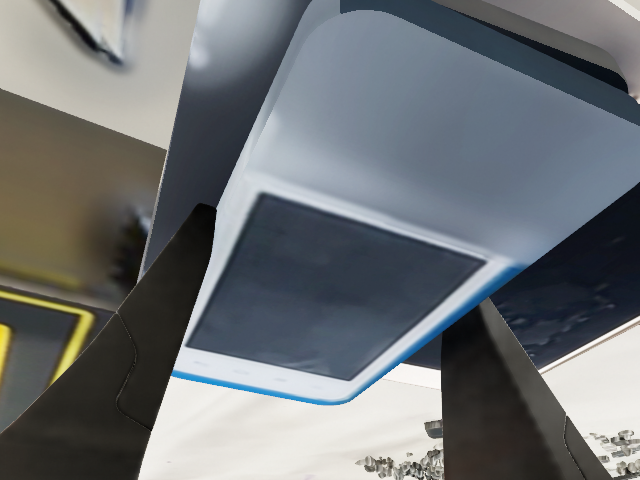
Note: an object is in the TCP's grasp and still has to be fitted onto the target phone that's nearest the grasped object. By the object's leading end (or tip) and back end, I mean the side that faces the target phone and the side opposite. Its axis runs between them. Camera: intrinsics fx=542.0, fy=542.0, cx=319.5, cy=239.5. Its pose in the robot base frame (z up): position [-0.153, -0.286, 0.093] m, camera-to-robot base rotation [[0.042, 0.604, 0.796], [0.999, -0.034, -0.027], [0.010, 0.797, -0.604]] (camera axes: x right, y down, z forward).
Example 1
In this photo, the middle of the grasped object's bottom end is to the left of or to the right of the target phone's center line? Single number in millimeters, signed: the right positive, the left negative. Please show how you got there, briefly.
Leading end at (338, 257), target phone at (308, 264)
Gap along the axis ≈ 2.6 mm
Pushed straight on, it lands at (338, 247)
Its miss has a component of 29.5 px to the right
Scale that way ≈ 4.13 px/mm
Offset = 29.5 / 4.13 = 7.1 mm
So: +7.1
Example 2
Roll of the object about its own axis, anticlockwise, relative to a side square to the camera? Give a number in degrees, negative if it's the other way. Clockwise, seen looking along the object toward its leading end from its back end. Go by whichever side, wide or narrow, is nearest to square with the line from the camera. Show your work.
Across its leading end, its midline runs from (209, 220) to (449, 288)
Square to the camera, that would run from (207, 256) to (471, 257)
So it's rolled about 25° clockwise
So: -25
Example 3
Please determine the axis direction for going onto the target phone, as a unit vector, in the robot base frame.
[0.00, 0.00, -1.00]
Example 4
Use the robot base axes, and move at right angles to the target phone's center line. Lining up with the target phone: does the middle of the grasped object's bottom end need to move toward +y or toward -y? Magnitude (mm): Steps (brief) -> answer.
Move to the right ≈ -7.1 mm, along [0.03, 1.00, 0.00]
Move further from the camera ≈ 6.5 mm, along [1.00, -0.03, 0.00]
y: -7.1 × 1.0 + 6.5 × -0.03 = -7.3 mm
So: -y, 7.3 mm
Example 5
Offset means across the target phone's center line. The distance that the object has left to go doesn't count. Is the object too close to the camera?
Yes.
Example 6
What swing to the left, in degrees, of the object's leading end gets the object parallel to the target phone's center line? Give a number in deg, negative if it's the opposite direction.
+2
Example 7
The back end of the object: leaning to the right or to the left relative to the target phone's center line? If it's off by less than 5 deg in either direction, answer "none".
none
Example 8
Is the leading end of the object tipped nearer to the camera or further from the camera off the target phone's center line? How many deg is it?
further, 1 deg
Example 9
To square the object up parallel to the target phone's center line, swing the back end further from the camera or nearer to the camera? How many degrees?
further, 1 deg
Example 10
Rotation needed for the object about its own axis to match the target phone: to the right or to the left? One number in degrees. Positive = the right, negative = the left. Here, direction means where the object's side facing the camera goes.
-3
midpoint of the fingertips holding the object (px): (334, 259)
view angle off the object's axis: 54 deg
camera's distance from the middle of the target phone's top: 13.4 cm
